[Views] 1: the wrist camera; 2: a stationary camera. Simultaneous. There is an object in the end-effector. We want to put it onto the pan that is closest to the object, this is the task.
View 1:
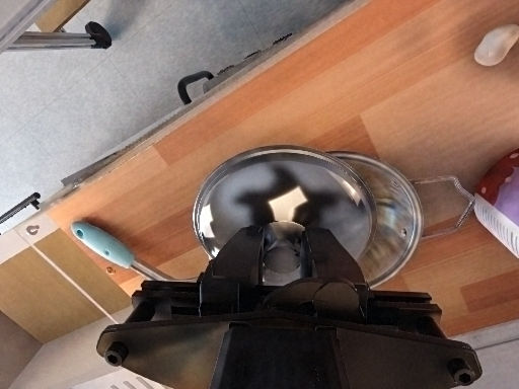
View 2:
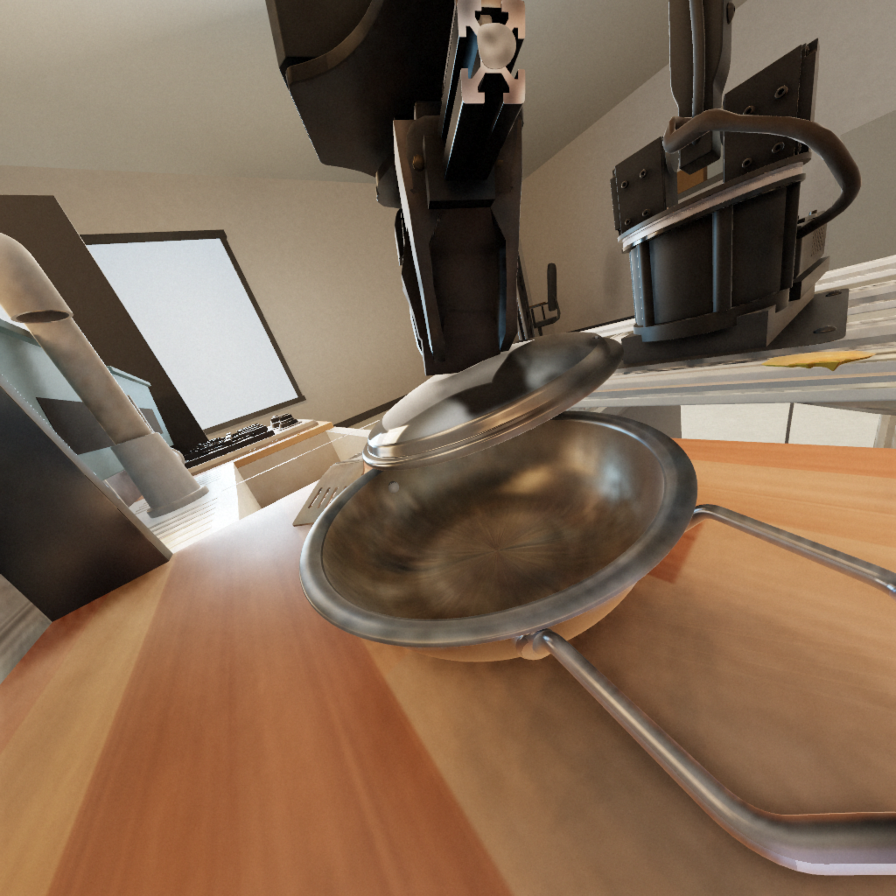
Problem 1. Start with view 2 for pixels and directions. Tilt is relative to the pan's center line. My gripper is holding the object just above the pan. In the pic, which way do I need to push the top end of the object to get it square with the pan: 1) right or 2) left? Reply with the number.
1
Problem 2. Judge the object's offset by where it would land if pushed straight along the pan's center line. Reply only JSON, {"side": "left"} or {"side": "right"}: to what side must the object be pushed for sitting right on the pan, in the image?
{"side": "left"}
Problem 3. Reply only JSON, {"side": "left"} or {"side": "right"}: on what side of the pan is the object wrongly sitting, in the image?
{"side": "right"}
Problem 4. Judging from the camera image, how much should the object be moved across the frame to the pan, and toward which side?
9 mm toward the left
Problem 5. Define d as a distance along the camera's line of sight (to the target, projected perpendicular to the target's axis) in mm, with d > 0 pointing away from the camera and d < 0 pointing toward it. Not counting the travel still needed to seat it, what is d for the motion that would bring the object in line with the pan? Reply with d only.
-29
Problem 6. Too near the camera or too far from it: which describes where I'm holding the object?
Too far from it.
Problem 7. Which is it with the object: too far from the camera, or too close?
Too far from the camera, 29 mm.
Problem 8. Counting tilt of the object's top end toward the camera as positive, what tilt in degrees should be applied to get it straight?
-2°
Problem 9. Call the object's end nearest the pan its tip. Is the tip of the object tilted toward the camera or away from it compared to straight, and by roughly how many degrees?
Away from the camera, 2°
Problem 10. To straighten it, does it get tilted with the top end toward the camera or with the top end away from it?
Top away
